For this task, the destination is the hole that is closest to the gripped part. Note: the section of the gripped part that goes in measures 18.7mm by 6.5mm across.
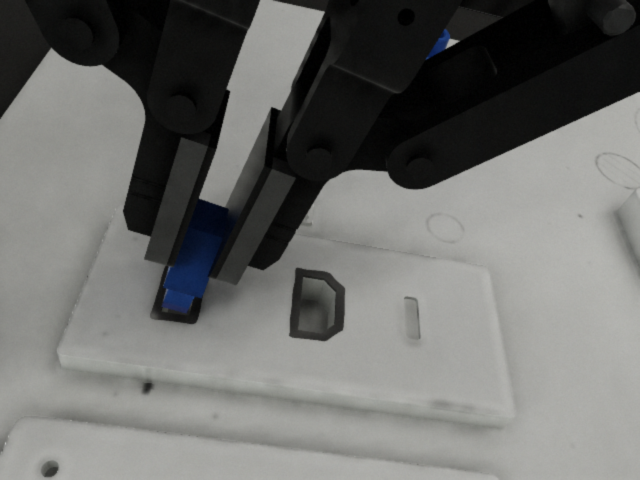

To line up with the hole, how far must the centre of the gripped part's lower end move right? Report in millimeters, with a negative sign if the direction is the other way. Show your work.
Lower end at (181, 281), hole at (183, 283)
Gap along the axis ≈ 3.9 mm
Pushed straight in, it lands at (181, 289)
Its miss has a component of 1.7 px left
Scale that way ≈ 3.82 px/mm
Offset = 1.7 / 3.82 = 0.4 mm
Final answer: 0.4
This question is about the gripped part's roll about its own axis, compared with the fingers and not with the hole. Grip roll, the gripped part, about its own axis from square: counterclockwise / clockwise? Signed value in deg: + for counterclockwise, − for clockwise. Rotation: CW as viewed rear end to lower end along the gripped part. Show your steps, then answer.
Across its lower end, its midline runs from (169, 278) to (193, 284)
Square in the fingers, that would run from (169, 278) to (193, 284)
So it's rolled about 0°
Final answer: 0
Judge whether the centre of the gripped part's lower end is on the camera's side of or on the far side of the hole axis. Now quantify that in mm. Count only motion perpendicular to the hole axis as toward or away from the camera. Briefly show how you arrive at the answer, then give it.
Lower end at (181, 281), hole at (183, 283)
Gap along the axis ≈ 3.9 mm
Pushed straight in, it lands at (181, 289)
Its miss has a component of 6.1 px towards the camera
Scale that way ≈ 3.05 px/mm
Offset = 6.1 / 3.05 = 2.0 mm
Final answer: 2.0 mm to the camera's side
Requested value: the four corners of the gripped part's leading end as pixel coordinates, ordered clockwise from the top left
(176, 251), (199, 258), (186, 313), (161, 306)
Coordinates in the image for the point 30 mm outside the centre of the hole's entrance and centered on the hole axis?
(183, 208)
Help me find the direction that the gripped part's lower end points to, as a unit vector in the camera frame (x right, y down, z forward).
[-0.41, 0.62, 0.67]
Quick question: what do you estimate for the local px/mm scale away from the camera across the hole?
3.0
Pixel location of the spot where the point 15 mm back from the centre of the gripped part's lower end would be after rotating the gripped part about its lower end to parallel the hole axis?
(181, 245)
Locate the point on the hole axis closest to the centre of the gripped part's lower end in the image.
(183, 275)
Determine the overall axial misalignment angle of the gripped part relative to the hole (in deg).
13
